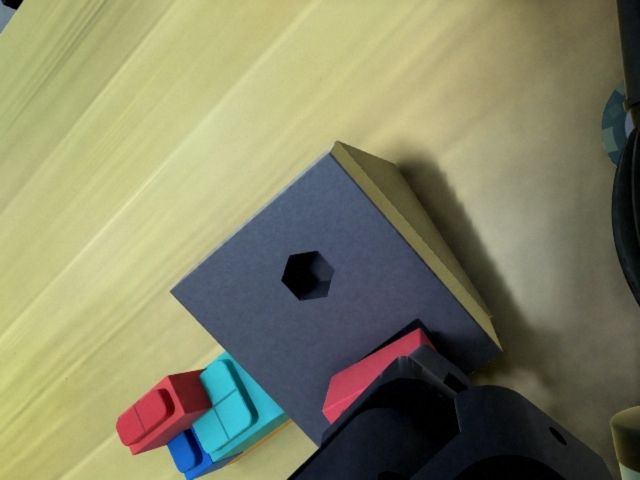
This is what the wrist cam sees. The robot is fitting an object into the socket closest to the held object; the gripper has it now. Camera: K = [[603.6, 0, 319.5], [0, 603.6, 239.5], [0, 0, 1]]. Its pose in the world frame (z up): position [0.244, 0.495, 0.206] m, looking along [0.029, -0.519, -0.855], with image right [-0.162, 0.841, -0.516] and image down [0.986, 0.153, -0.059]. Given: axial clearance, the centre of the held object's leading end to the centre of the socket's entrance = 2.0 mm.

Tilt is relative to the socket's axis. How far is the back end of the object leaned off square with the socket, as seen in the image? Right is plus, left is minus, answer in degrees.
-3°
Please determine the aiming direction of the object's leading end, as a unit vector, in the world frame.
[-0.26, -0.41, -0.88]
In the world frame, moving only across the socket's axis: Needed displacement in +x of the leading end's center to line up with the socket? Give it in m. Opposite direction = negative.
-0.0006
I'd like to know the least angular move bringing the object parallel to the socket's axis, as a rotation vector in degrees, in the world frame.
[-3, 1, 0]
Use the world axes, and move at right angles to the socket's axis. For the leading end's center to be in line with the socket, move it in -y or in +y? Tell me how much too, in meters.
0.0009 m +y
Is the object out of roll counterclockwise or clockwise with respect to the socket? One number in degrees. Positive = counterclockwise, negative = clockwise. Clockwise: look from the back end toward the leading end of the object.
-6
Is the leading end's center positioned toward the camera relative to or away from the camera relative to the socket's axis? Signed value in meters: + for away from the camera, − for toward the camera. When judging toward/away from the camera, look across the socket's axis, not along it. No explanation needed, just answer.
0.0004
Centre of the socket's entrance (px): [392, 368]
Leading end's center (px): [389, 373]
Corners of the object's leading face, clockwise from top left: [330, 377], [420, 326], [449, 369], [359, 417]
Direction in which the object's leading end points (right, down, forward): [0.15, -0.26, 0.95]
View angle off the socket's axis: 28°
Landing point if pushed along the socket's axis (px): [388, 370]
